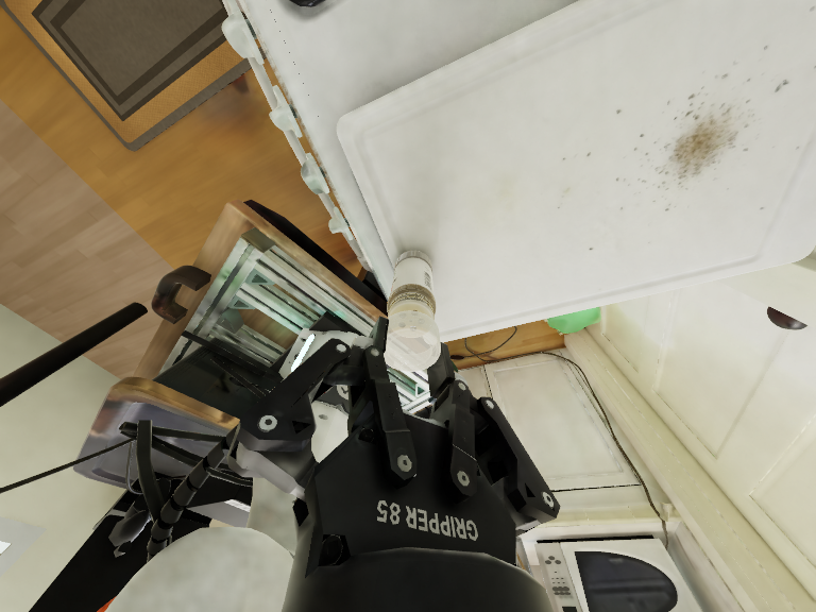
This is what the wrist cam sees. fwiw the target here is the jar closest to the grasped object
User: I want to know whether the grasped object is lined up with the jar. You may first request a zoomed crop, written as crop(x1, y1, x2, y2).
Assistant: crop(360, 260, 470, 370)
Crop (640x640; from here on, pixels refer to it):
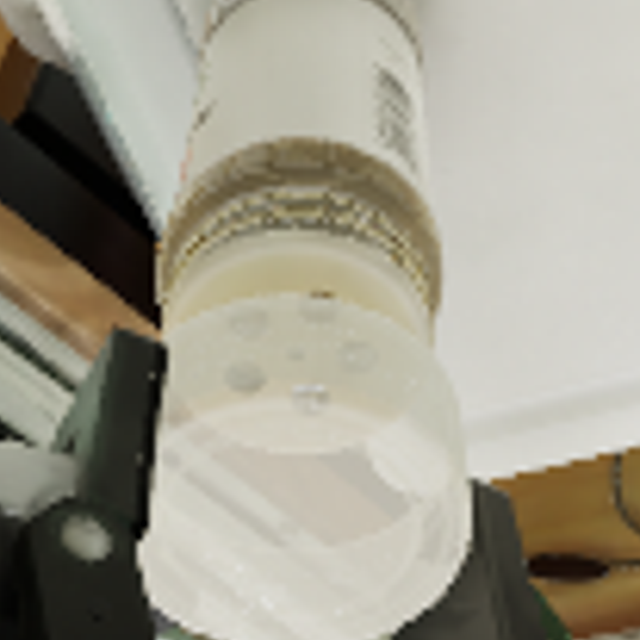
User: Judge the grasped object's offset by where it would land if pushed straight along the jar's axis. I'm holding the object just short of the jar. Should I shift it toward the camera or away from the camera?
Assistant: I should shift it away from the camera.
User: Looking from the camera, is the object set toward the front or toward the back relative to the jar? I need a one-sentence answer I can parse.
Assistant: It is set toward the front.
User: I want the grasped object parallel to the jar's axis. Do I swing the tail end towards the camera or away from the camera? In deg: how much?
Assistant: away, 1°
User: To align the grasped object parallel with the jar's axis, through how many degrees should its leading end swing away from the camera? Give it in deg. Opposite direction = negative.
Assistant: -1
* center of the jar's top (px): [296, 355]
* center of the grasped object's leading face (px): [291, 432]
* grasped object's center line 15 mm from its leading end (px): [289, 514]
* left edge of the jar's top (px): [159, 349]
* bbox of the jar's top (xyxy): [160, 241, 433, 456]
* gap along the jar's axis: 22.6 mm
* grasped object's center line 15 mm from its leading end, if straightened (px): [288, 515]
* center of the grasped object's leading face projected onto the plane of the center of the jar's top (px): [296, 327]
